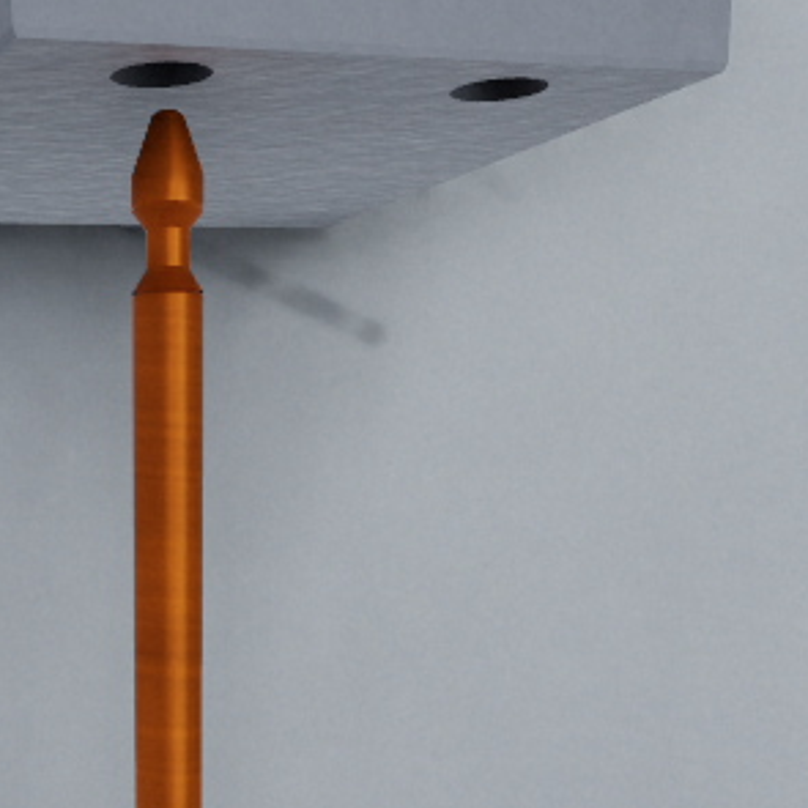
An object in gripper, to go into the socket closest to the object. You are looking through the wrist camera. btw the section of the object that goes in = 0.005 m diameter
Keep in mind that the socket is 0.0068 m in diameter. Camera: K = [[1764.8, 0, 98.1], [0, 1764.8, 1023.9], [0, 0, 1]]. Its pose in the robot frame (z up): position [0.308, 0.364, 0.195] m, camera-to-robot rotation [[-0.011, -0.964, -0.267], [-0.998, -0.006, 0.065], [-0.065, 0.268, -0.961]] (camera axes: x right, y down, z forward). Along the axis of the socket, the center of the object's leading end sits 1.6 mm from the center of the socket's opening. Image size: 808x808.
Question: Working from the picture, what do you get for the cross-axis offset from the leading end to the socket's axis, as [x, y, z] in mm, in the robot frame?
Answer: [0.0, 0.3, 3.1]
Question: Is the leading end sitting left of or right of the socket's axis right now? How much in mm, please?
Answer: Right, 0.3 mm
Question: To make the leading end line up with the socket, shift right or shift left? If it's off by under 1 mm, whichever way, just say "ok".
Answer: ok
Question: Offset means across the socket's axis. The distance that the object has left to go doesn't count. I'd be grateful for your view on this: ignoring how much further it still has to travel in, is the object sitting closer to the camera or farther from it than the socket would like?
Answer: farther
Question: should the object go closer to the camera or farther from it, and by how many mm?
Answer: closer to the camera, 3.1 mm
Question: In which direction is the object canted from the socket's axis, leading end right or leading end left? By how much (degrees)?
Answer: Right, 2°
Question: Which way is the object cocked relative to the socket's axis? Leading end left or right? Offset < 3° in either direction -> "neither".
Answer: neither
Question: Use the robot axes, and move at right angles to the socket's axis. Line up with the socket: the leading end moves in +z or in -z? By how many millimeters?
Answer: +z, 3.1 mm
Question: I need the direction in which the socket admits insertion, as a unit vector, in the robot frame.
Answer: [1.00, 0.03, 0.00]
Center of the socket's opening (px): [161, 75]
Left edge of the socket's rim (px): [109, 77]
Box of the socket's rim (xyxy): [109, 61, 213, 87]
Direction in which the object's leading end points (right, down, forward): [-0.01, -0.97, -0.25]
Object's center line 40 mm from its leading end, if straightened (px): [182, 706]
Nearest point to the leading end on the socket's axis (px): [162, 101]
